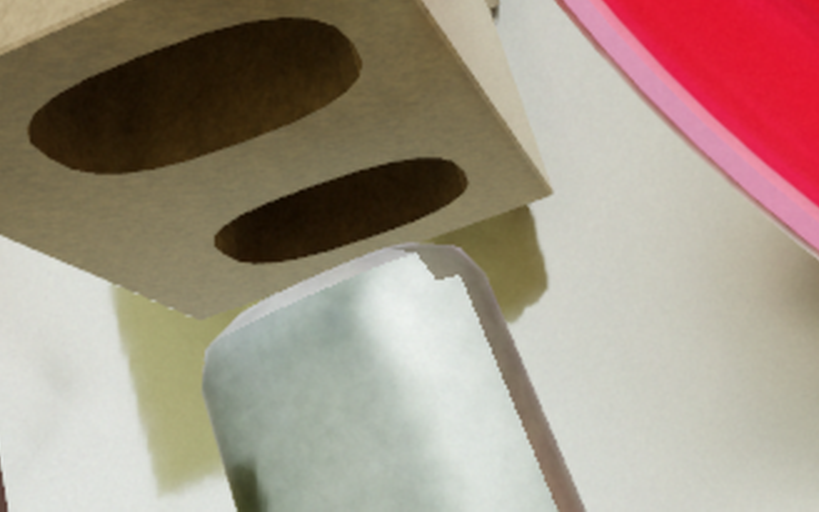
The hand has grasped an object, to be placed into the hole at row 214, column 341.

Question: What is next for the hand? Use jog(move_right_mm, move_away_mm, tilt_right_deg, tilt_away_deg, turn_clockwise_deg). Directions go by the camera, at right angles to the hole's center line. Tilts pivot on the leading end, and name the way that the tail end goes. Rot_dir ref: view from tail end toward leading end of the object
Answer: jog(4.7, 20.0, -8, -8, 0)
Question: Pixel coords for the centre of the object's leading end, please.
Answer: (328, 284)
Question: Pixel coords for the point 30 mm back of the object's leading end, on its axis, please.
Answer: (400, 484)
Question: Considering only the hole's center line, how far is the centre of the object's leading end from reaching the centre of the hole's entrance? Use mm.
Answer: 18.8 mm
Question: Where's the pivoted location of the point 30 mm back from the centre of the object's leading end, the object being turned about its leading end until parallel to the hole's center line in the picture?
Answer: (372, 490)
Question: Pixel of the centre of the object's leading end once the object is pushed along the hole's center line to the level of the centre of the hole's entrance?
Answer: (304, 174)
